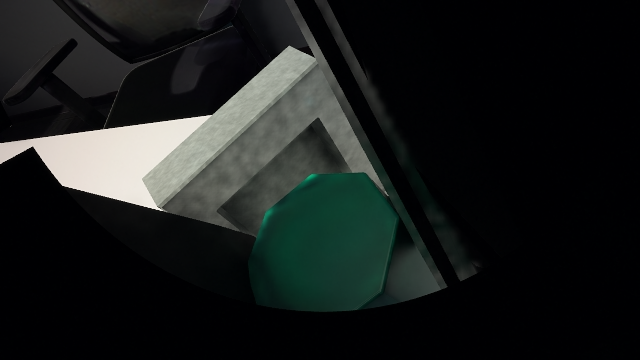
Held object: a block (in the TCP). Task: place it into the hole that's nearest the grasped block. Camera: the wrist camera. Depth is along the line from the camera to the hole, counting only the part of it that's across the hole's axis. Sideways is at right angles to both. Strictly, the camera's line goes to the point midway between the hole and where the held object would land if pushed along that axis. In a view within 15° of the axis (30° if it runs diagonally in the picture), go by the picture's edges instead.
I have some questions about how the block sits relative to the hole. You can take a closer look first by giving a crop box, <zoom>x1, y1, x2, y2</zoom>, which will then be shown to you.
<zoom>110, 10, 460, 360</zoom>
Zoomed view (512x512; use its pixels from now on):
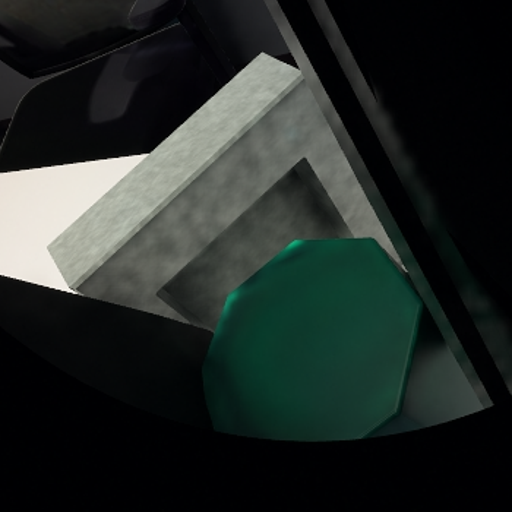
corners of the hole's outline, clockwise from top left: (154, 294), (303, 153), (371, 264), (258, 377)
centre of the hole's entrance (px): (278, 277)
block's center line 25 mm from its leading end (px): (376, 413)
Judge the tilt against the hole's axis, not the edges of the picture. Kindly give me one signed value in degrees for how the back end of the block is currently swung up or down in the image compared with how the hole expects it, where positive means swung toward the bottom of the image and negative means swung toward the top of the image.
+14°
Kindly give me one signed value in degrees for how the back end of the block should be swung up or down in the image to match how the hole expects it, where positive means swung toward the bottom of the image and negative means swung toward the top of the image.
-14°
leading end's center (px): (319, 310)
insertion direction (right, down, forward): [-0.57, -0.48, 0.66]
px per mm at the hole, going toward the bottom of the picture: 4.6
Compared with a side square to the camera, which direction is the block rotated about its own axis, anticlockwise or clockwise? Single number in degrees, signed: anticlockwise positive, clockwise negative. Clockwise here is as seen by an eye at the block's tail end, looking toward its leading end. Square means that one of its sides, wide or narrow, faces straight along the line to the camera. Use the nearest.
16
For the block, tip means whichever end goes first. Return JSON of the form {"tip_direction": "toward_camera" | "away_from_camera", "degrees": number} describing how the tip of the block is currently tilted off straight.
{"tip_direction": "away_from_camera", "degrees": 3}
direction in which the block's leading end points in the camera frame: [-0.37, -0.62, 0.69]
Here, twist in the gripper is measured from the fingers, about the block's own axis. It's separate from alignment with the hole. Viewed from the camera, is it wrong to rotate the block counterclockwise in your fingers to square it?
Yes
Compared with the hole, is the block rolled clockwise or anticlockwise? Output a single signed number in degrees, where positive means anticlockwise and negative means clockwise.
9
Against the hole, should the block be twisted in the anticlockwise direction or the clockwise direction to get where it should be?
clockwise
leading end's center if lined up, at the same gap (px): (317, 314)
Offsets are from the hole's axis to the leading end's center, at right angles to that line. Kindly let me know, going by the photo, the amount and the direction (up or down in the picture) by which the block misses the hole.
Up, 1 mm
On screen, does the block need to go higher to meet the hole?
No
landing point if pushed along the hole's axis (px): (280, 273)
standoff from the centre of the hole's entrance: 14 mm
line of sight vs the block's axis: 52 degrees
